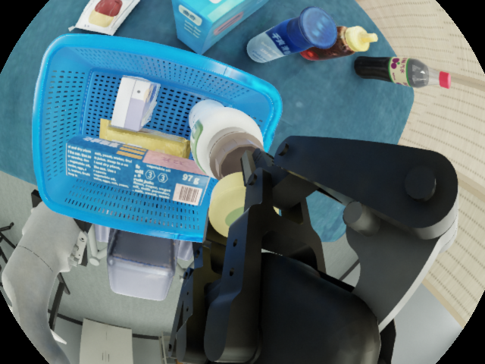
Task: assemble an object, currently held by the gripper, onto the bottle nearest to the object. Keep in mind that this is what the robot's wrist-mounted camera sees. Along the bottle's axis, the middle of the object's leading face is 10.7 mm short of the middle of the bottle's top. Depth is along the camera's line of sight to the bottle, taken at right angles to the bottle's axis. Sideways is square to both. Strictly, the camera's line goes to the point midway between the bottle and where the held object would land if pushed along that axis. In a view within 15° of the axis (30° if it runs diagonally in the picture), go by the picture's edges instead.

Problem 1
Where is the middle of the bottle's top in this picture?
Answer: [244, 169]
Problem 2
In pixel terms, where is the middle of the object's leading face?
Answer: [242, 198]
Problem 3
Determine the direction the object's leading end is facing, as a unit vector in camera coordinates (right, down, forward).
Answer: [-0.06, -0.50, 0.86]
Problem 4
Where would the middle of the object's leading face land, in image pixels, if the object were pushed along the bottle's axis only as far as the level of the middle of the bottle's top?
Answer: [238, 190]
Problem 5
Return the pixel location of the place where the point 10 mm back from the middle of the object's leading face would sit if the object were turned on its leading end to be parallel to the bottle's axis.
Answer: [247, 208]
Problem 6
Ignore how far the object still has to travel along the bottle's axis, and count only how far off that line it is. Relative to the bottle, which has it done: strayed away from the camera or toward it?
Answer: away
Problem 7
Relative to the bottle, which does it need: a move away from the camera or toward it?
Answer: toward
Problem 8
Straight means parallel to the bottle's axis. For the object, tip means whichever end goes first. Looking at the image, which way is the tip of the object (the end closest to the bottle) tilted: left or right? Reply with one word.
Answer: right
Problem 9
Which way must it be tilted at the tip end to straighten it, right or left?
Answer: left
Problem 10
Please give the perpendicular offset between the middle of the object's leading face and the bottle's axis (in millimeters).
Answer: 16.2 mm
